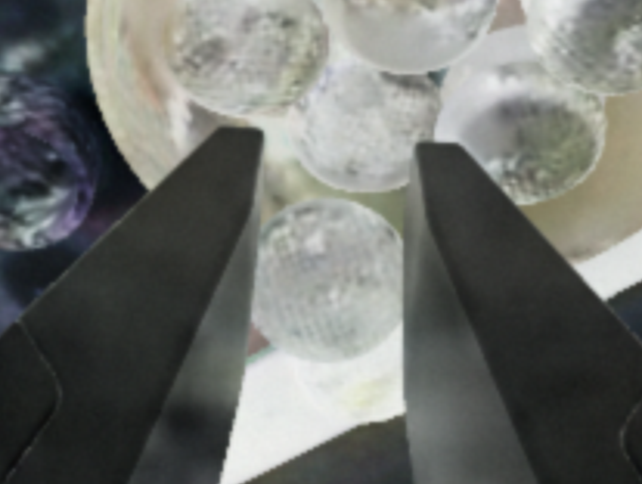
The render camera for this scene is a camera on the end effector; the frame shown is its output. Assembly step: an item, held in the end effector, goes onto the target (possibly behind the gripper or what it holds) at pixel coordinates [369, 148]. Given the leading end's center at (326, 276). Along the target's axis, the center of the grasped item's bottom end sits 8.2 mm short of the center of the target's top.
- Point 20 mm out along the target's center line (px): (379, 310)
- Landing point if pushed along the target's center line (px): (325, 214)
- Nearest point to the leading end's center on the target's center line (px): (373, 208)

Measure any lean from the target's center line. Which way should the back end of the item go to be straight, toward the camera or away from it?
Away from the camera, by 22°.

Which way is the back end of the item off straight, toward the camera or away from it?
Toward the camera, by 22°.

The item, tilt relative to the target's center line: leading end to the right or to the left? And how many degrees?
Left, 1°

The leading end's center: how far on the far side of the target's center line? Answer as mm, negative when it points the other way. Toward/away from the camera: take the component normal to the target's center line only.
8.1

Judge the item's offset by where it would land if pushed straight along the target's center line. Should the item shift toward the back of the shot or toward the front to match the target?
Toward the front
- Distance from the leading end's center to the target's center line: 9.3 mm
